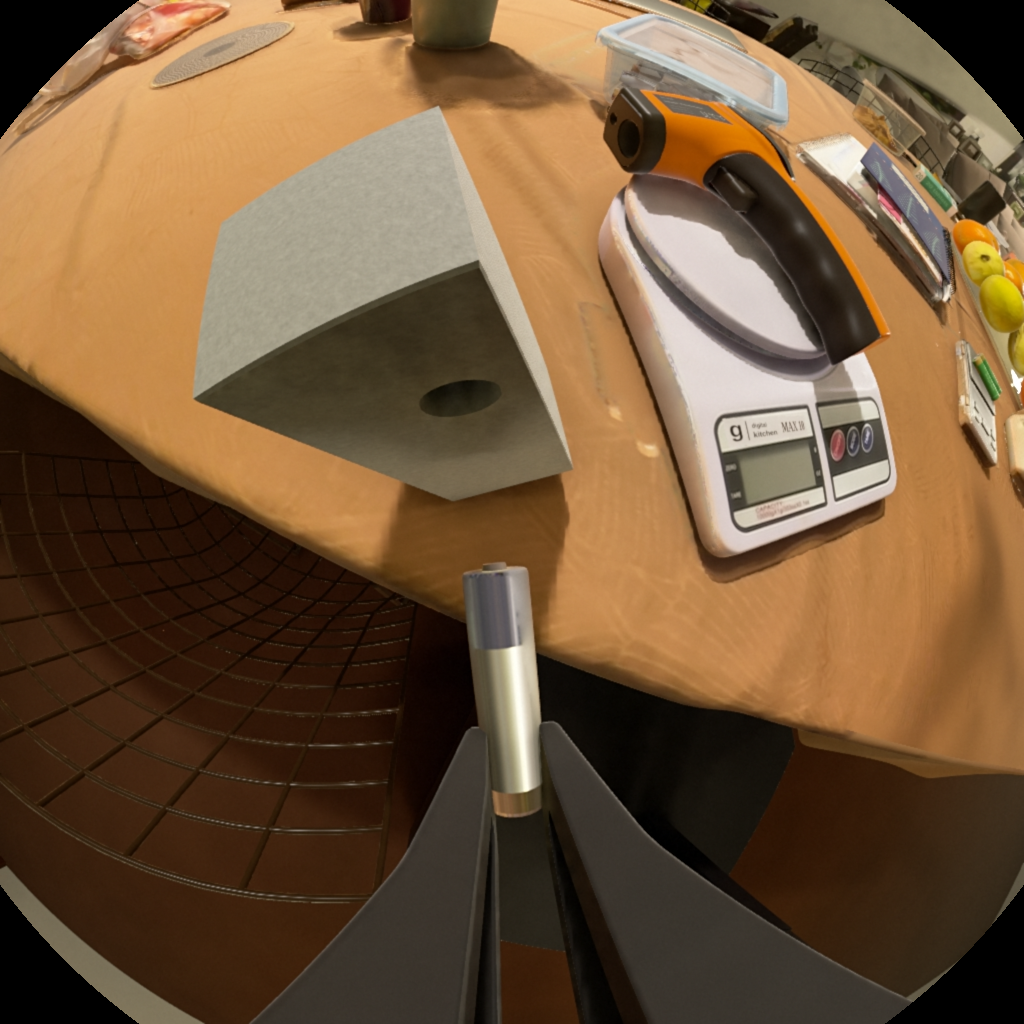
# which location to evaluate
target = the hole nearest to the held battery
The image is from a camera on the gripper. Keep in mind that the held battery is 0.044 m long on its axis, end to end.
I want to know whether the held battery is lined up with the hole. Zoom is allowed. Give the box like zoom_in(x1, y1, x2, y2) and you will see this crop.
zoom_in(280, 330, 830, 880)
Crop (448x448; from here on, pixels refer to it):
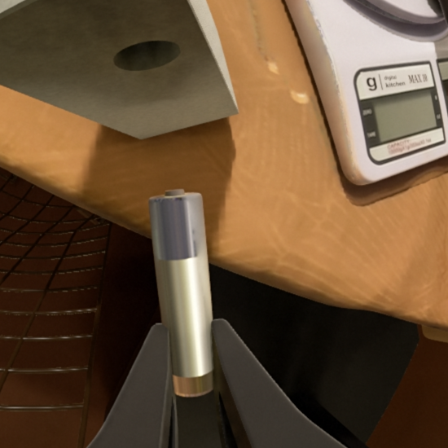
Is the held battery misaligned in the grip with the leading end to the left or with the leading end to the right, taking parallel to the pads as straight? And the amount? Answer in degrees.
left, 1°
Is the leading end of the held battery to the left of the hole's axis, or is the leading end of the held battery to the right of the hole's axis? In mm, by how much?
0.0 mm
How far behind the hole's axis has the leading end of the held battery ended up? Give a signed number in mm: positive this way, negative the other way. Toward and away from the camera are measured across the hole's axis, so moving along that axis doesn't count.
0.4
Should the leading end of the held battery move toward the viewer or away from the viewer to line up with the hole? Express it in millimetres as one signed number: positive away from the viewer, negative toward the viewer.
-0.4
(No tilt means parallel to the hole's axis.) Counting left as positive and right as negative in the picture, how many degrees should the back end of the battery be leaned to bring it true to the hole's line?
-7°
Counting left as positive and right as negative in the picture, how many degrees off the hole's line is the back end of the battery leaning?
7°
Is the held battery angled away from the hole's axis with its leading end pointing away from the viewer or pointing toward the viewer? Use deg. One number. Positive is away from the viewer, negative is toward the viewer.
-6
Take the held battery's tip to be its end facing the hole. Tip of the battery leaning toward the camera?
Yes
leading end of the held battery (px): (174, 190)
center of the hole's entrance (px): (147, 56)
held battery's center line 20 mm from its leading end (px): (183, 289)
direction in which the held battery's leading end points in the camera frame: [-0.09, -0.99, 0.06]
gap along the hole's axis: 28.1 mm
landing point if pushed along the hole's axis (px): (147, 57)
